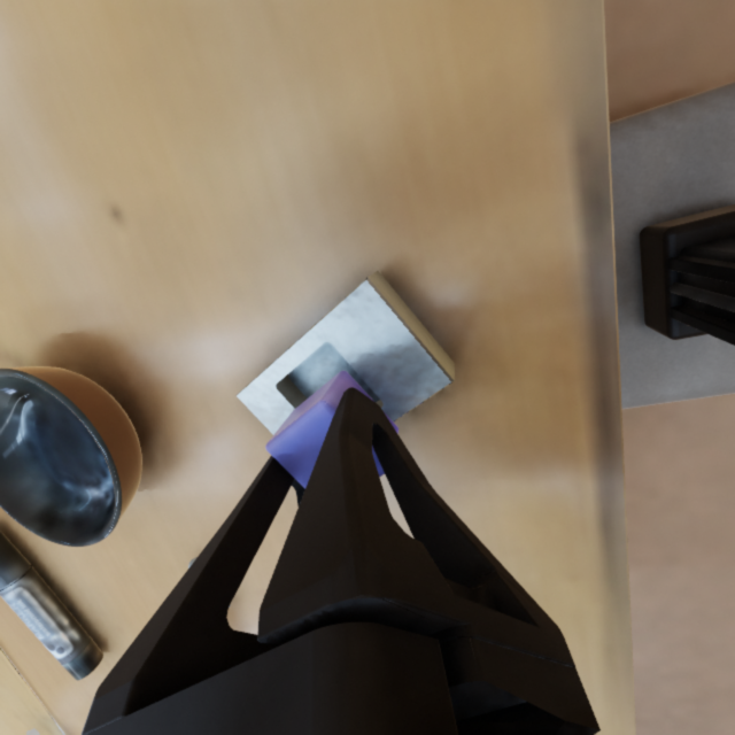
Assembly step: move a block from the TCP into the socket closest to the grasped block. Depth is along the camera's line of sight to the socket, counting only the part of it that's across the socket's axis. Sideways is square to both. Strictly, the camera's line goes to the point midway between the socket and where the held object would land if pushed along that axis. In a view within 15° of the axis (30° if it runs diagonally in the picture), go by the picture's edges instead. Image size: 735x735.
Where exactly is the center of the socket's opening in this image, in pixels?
(328, 395)
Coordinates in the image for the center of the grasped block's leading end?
(345, 419)
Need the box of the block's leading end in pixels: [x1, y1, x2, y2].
[292, 367, 400, 466]
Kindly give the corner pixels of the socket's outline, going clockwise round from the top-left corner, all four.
(273, 386), (327, 339), (385, 405), (328, 445)
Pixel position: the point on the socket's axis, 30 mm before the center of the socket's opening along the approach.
(298, 436)
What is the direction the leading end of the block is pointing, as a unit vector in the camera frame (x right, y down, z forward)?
[0.19, -0.35, 0.92]
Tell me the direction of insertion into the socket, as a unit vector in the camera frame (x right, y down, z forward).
[0.20, -0.35, 0.91]
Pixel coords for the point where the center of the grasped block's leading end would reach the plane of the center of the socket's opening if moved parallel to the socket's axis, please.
(347, 414)
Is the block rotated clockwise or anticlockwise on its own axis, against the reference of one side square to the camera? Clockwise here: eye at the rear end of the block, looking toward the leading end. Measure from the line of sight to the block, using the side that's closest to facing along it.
Clockwise
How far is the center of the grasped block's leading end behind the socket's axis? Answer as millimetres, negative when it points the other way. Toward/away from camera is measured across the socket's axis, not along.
2.6
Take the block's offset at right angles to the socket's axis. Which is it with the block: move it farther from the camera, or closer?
Move it closer to the camera, 2.6 mm.
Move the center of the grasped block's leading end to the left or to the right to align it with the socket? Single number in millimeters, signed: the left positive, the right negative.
10.1
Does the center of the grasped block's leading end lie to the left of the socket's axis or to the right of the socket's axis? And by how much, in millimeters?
10.1 mm right
